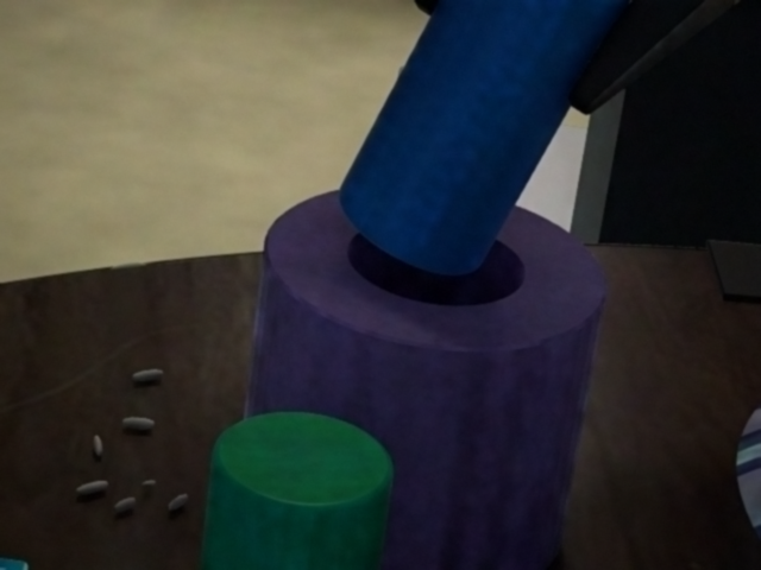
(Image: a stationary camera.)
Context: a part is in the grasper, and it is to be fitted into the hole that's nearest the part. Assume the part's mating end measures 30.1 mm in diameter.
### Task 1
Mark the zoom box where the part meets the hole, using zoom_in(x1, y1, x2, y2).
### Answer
zoom_in(140, 0, 560, 420)
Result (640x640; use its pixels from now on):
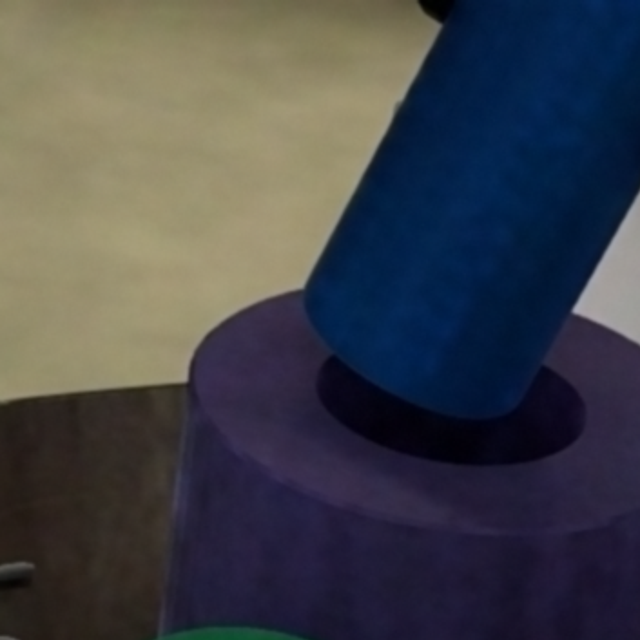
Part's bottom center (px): x=409, y=348
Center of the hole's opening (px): x=451, y=398
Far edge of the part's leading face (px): x=416, y=297
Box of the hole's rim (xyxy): [315, 334, 587, 465]
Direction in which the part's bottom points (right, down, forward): [-0.43, 0.80, 0.43]
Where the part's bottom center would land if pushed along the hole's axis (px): x=402, y=397
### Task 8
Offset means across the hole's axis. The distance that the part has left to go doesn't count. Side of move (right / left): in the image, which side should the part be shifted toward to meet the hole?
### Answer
Right
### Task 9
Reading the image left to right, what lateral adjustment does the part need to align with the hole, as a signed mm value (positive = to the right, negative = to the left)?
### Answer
+5.9 mm
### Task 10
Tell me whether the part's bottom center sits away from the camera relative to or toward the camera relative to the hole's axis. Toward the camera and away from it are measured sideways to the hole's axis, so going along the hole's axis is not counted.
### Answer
Toward
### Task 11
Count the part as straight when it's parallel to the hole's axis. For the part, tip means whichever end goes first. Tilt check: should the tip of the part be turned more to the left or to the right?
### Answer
right
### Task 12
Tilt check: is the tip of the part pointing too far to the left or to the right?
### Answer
left
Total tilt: 18°
